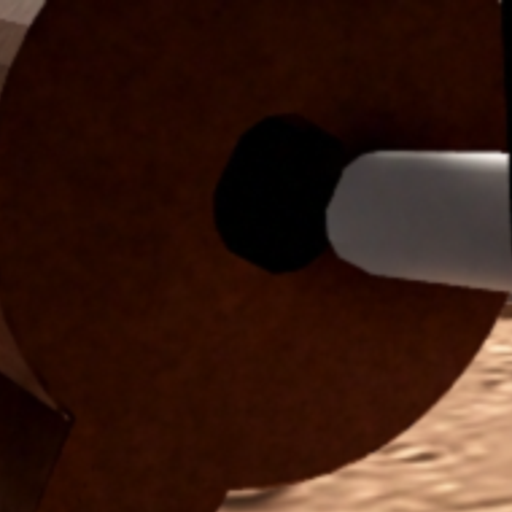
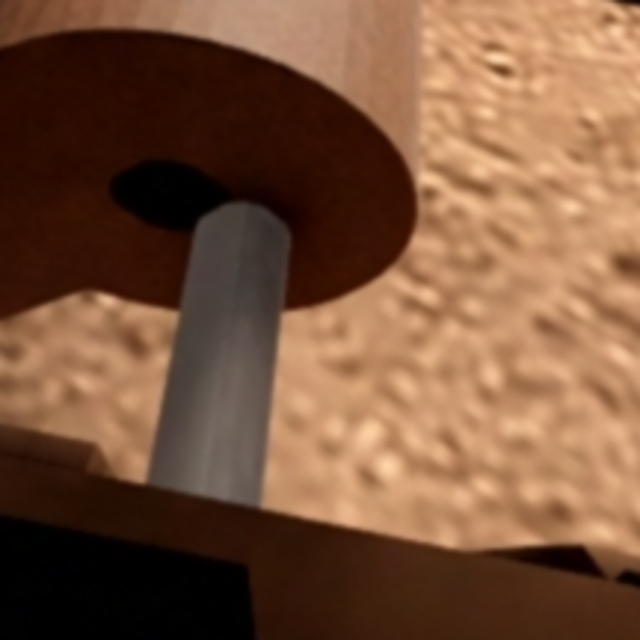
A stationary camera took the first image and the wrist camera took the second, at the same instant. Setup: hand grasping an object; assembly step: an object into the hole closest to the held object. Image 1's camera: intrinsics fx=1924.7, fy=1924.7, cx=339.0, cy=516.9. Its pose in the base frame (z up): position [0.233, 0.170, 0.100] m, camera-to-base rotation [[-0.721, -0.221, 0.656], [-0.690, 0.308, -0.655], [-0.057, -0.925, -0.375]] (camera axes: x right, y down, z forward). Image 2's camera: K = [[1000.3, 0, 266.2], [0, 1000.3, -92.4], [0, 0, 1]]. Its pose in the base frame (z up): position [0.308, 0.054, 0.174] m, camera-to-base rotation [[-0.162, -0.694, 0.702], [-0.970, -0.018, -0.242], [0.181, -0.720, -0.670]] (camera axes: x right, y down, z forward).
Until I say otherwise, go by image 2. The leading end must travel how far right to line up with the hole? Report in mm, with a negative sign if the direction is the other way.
-10

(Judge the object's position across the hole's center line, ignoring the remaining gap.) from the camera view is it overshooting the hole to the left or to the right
to the right

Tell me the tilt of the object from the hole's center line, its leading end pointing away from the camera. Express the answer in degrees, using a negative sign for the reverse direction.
8

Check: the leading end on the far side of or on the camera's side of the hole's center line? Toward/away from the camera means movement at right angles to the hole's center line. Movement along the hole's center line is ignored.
far side

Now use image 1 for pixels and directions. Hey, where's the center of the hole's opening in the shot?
x=284, y=194

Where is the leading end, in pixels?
x=377, y=213

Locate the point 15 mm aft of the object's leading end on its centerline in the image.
x=451, y=218

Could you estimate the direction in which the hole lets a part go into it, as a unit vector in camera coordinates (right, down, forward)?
[-0.49, -0.30, 0.82]

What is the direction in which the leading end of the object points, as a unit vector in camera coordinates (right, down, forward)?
[-0.47, -0.17, 0.86]

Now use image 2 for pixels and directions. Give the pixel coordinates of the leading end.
x=242, y=234

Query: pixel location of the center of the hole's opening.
x=170, y=197

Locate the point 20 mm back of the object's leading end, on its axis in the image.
x=221, y=375

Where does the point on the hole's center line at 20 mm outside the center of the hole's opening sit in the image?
x=135, y=347

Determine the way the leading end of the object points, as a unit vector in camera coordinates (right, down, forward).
[0.11, -0.55, 0.83]

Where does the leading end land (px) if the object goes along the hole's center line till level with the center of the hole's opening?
x=243, y=227

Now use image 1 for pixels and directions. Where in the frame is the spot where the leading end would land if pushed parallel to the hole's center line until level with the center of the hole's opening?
x=373, y=211

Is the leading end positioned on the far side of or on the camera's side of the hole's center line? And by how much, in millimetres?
11 mm to the far side

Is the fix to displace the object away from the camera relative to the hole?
No
